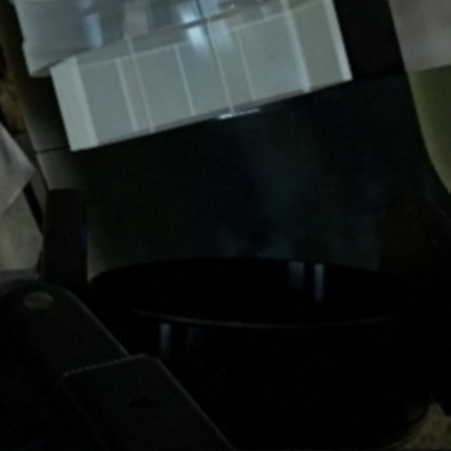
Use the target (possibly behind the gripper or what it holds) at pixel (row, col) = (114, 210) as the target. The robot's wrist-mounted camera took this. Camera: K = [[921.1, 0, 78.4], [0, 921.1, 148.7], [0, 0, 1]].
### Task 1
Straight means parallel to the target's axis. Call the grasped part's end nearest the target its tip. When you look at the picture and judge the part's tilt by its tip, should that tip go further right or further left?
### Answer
The tip should go further left.
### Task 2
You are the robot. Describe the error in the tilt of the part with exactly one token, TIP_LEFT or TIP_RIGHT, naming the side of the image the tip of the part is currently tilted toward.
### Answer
TIP_RIGHT
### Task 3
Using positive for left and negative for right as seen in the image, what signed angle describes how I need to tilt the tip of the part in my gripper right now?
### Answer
14°
